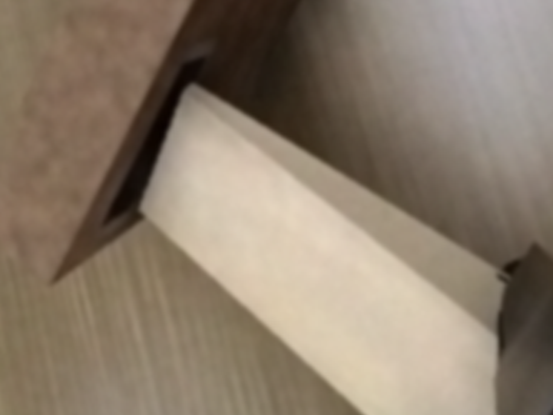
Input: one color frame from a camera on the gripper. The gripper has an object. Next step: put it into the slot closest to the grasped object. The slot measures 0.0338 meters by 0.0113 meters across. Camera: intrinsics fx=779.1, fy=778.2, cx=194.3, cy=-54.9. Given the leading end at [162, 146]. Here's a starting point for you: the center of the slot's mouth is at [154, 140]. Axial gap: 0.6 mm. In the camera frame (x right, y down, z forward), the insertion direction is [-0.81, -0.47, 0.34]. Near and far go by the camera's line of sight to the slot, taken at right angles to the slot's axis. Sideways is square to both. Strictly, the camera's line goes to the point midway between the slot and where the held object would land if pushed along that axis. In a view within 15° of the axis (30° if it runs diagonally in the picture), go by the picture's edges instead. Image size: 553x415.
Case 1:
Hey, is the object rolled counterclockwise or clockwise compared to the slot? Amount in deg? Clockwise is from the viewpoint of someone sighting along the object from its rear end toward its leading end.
15 degrees counterclockwise

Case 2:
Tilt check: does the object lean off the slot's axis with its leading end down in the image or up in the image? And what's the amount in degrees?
2 degrees up

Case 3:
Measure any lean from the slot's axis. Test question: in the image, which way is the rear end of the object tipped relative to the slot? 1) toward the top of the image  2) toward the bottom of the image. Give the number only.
2

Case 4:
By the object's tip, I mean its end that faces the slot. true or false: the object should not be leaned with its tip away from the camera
true

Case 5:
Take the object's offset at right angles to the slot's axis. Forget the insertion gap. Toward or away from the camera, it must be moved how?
Toward the camera

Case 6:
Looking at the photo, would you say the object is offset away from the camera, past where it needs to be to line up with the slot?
Yes
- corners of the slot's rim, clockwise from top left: [183, 63], [208, 54], [129, 209], [99, 229]
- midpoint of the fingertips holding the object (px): [526, 392]
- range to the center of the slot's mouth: 14.2 cm
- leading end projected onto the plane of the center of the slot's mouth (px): [160, 144]
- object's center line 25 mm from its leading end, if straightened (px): [279, 228]
